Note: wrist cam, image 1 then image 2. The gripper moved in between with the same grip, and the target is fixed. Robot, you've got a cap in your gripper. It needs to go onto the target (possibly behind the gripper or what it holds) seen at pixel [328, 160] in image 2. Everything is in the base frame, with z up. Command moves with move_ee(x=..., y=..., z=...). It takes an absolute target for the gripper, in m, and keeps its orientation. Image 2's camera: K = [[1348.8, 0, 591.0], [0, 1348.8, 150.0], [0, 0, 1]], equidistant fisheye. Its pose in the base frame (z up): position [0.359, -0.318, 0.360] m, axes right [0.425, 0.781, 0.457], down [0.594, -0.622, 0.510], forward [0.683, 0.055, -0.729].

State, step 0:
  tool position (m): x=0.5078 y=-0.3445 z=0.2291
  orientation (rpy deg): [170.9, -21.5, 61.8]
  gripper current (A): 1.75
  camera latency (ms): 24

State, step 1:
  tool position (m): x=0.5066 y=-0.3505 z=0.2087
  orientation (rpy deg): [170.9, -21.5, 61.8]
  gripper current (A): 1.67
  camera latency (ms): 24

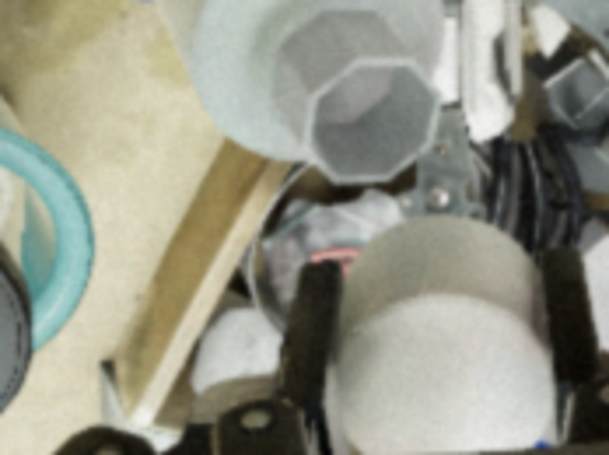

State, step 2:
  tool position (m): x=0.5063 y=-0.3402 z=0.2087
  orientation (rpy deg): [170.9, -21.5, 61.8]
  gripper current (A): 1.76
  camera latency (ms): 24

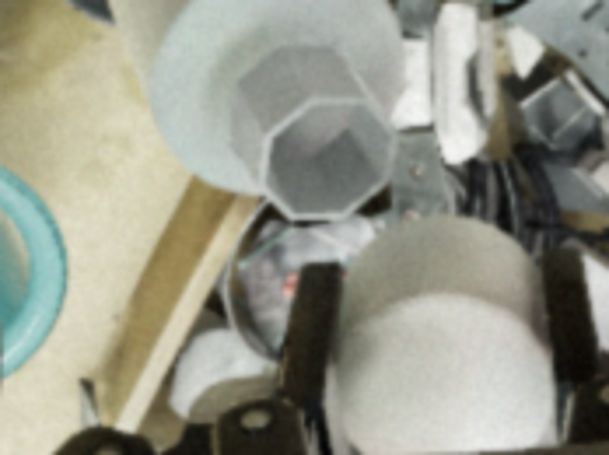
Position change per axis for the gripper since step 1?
x=-0.0003 y=0.0103 z=0.0000
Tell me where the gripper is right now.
x=0.5063 y=-0.3402 z=0.2087
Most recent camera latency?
24 ms
